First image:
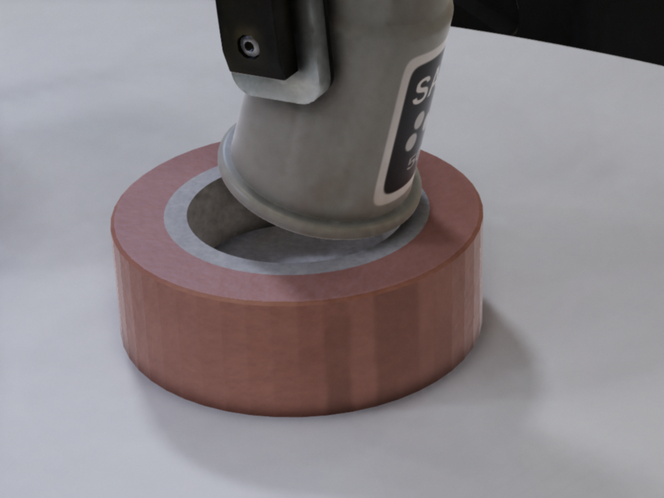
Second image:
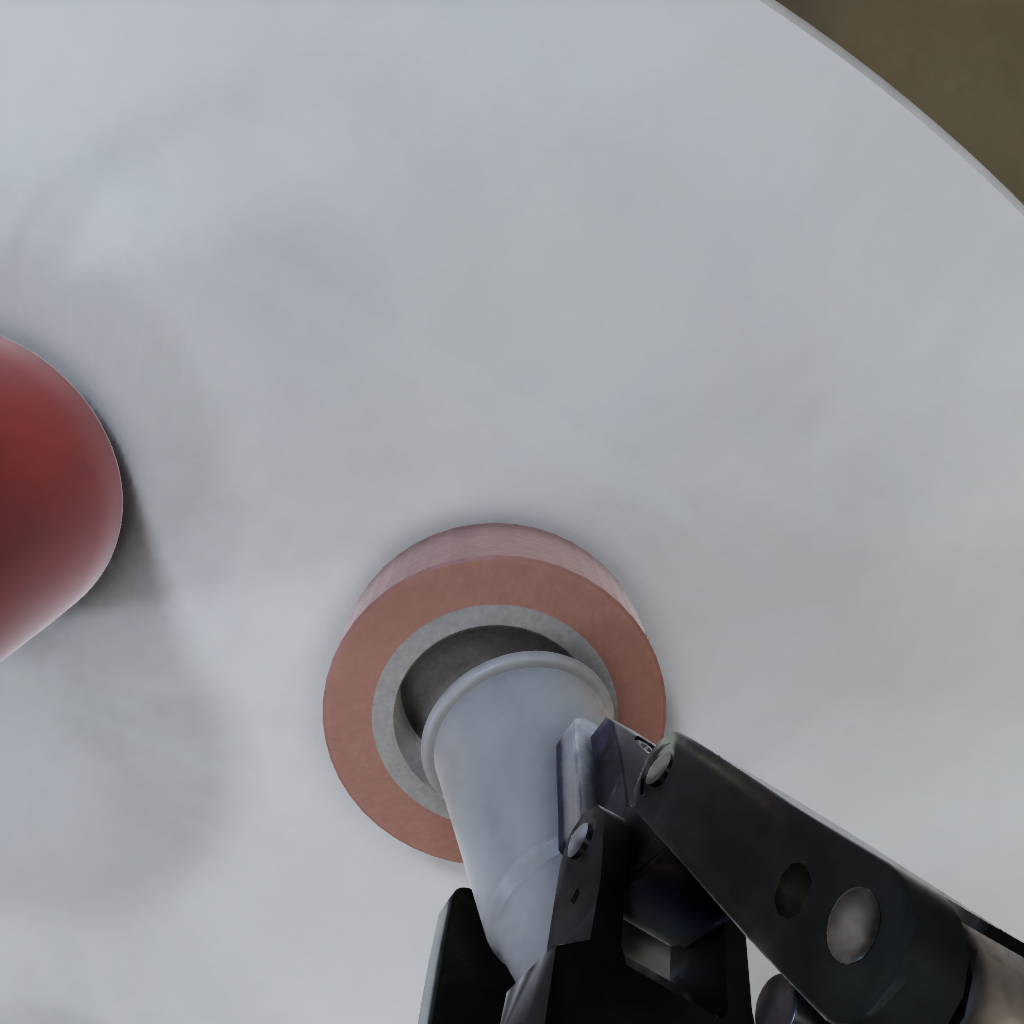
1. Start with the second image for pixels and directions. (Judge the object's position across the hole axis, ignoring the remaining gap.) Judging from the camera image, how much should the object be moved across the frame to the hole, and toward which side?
5 mm toward the left
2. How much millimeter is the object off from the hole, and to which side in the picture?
5 mm to the right
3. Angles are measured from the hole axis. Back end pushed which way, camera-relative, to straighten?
Toward the camera.
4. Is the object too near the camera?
Yes
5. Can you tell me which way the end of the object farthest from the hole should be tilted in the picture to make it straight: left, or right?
Left
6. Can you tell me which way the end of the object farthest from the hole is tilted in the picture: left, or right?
Right
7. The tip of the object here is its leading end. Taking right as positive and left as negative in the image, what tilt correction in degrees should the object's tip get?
13°
